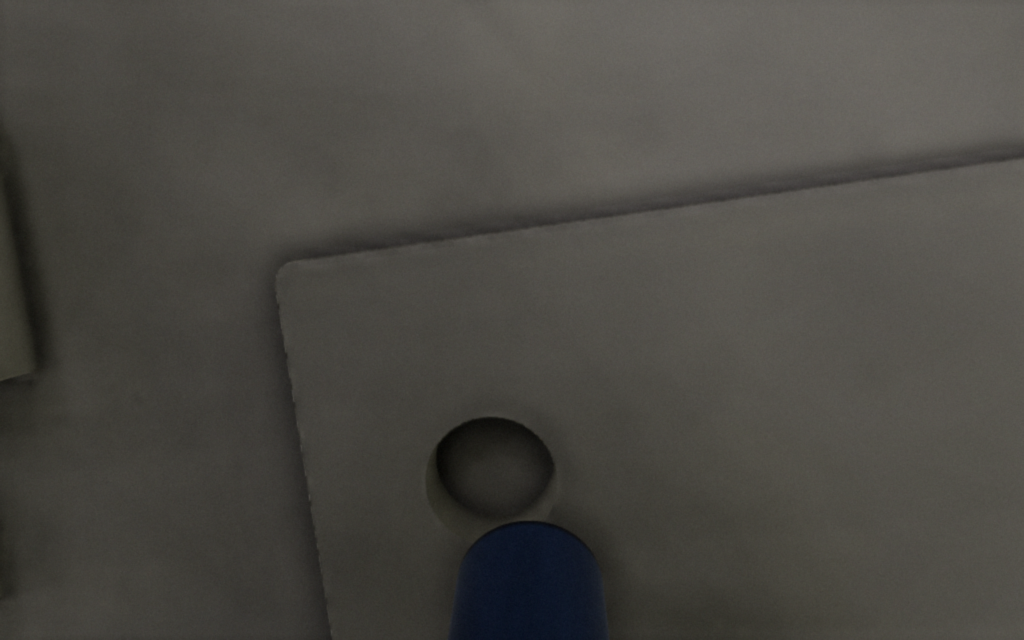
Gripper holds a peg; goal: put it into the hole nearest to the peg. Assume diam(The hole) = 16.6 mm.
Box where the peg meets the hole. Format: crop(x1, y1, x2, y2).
crop(390, 230, 800, 640)
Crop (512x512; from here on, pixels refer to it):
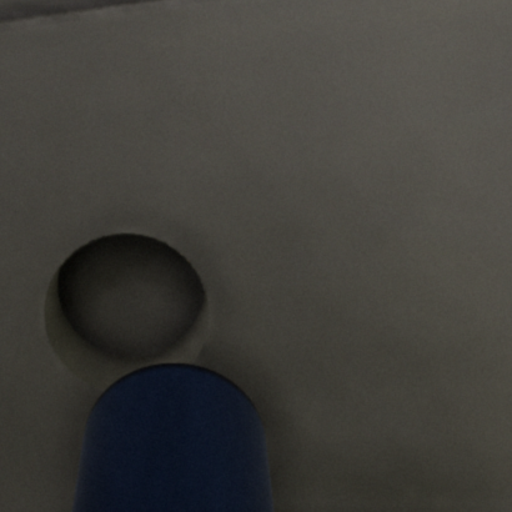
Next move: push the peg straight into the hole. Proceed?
Not yet. Tilt the peg's back end 11° to the near side, pivoting on its leading end. Shift the peg 5 mm left and 6 mm to the near side. Then guide it straight in.
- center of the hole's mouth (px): [126, 314]
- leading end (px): [174, 442]
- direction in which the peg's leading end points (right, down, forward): [0.03, -0.28, 0.96]
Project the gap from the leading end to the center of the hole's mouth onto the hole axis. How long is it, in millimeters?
Unclear when looking along the axis: roughly 13 to 27 mm. A side view would settle it.
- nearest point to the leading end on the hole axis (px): [117, 370]
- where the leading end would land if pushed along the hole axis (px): [174, 375]
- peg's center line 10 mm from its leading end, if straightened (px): [174, 487]
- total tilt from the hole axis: 11°
